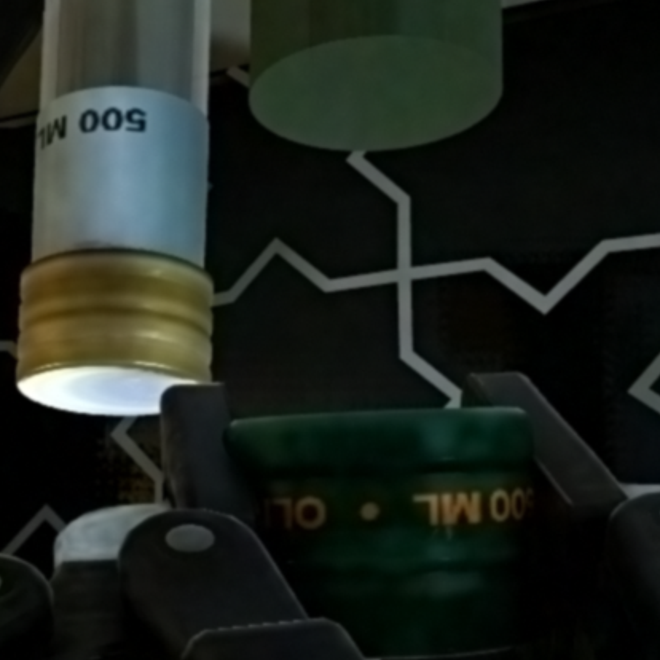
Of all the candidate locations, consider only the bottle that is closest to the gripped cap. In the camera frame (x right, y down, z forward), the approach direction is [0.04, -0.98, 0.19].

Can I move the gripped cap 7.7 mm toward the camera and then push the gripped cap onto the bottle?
No. Swing the gripped cap's back end 2 deg left and 13 deg toward the camera, pivoting on its leading end. Then make that move, and push it straight on.
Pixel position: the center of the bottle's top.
[373, 98]
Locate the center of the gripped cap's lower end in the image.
[374, 414]
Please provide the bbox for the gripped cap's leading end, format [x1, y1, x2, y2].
[223, 406, 532, 422]
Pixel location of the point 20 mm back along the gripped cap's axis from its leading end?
[381, 609]
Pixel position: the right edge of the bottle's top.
[504, 91]
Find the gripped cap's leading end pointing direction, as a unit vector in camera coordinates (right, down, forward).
[-0.04, -1.00, -0.02]
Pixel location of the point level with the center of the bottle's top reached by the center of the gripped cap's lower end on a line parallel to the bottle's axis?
[374, 131]
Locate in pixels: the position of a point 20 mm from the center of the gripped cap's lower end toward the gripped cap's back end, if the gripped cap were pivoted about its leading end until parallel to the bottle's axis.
[374, 609]
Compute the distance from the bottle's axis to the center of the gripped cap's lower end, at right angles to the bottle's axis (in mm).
7.7 mm
